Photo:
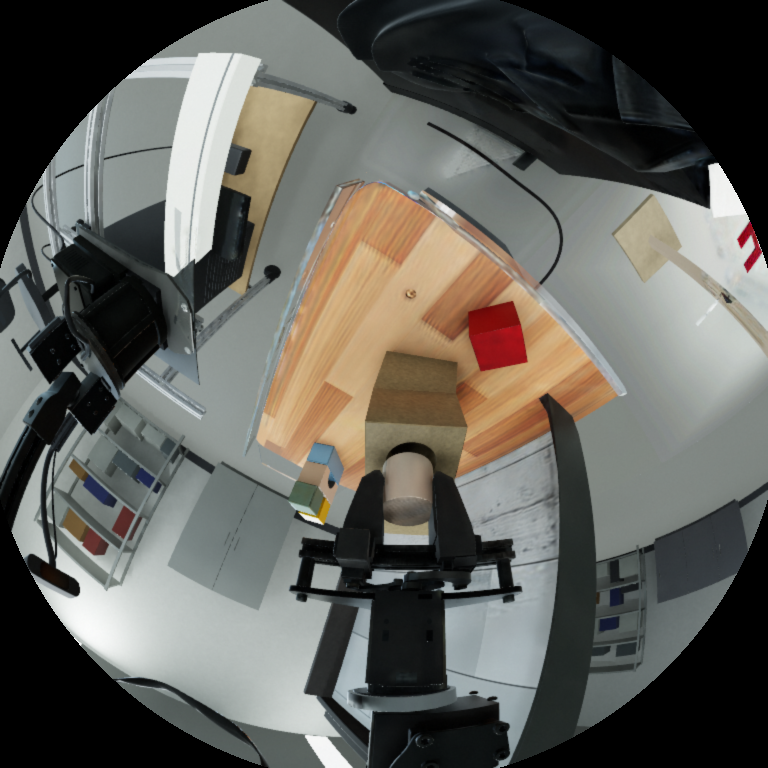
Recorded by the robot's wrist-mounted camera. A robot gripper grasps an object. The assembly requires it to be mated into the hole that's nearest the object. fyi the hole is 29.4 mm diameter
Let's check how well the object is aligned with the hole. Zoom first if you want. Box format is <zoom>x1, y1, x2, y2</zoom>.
<zoom>340, 400, 460, 520</zoom>
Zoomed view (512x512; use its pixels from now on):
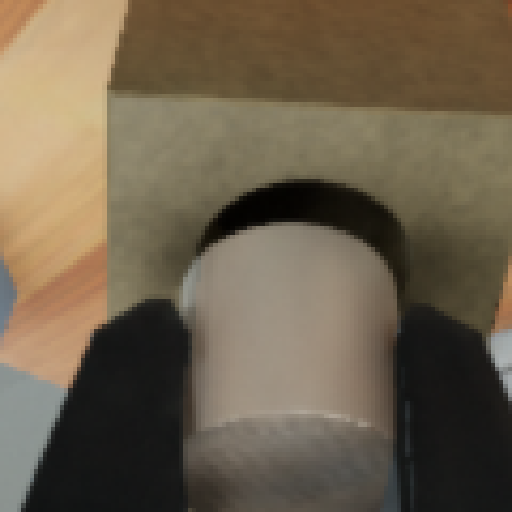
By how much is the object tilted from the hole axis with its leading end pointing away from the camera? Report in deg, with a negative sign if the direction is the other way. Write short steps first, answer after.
Leading end at (288, 295)
30 mm back along its center line: (289, 481)
If it were straight, that would be at (286, 465)
The difference has a component of 17.1 px farther from the camera
At about 5.27 px/mm, that's 17.1 / 5.27 = 3.2 mm
Its rear end leans asin(3.2 / 30) = 6° that way, so its leading end points closer to the camera
Answer: -6
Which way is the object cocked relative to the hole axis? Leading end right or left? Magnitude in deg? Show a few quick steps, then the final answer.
Leading end at (288, 295)
30 mm back along its center line: (289, 481)
If it were straight, that would be at (286, 465)
The difference has a component of 2.5 px right
At about 8.63 px/mm, that's 2.5 / 8.63 = 0.3 mm
Its rear end leans asin(0.3 / 30) = 1° that way, so its leading end points left
Answer: left, 1 deg
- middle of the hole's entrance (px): (303, 266)
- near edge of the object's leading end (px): (287, 220)
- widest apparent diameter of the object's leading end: 212 px
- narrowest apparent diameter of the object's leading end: 139 px
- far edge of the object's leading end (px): (288, 360)
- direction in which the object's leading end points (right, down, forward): [0.06, -0.51, 0.86]
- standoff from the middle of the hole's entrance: 3.7 mm
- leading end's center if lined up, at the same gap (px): (304, 284)
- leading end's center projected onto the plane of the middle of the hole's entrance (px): (288, 277)
